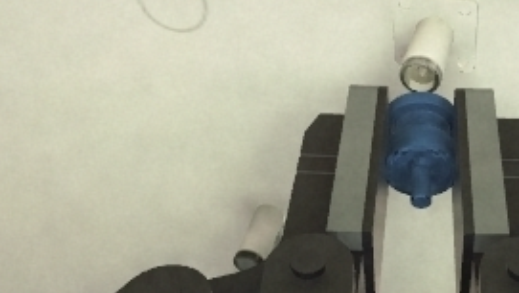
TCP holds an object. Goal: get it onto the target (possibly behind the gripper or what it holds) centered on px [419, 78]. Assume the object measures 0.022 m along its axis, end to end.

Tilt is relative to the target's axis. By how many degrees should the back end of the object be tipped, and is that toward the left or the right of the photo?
10°, toward the left.
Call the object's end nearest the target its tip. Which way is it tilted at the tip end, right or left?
left
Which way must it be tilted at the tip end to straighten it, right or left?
right
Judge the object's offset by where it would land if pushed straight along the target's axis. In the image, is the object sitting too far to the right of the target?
Yes
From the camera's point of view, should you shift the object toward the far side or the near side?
The near side
